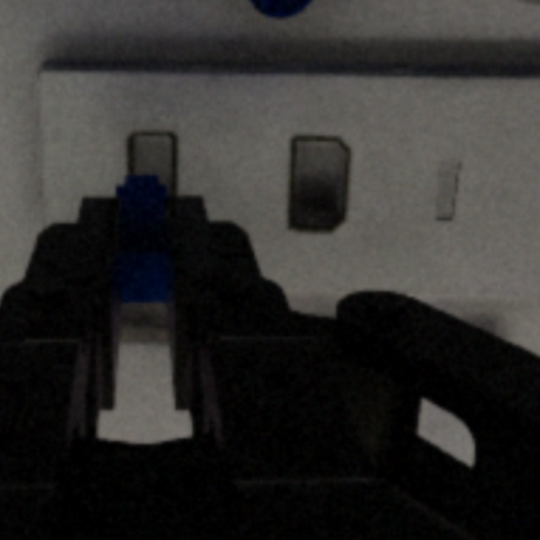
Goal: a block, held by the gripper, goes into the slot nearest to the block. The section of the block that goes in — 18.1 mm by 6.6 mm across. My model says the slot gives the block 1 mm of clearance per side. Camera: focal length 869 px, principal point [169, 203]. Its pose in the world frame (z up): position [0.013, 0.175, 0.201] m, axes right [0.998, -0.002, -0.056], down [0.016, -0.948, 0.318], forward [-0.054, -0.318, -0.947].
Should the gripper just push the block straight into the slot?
Not yet. Swing the block's rear end 6° left and 3° to the near side, pivoting on its leading end. Turn it 3° clockwise, as seen from its rear end. Then guide it straight in.
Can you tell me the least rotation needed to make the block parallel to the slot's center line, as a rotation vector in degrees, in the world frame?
[-4, -6, 0]
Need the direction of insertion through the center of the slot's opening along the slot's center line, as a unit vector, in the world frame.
[0.00, 0.00, -1.00]
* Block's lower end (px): [144, 216]
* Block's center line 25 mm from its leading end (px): [146, 275]
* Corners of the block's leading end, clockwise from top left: [124, 175], [157, 173], [163, 255], [131, 257]
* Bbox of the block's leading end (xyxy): [124, 173, 163, 257]
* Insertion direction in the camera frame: [0.06, -0.32, 0.95]
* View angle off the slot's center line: 18°
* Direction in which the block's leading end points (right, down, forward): [-0.04, -0.39, 0.92]
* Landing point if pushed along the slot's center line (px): [153, 181]
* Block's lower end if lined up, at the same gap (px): [143, 215]
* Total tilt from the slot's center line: 7°
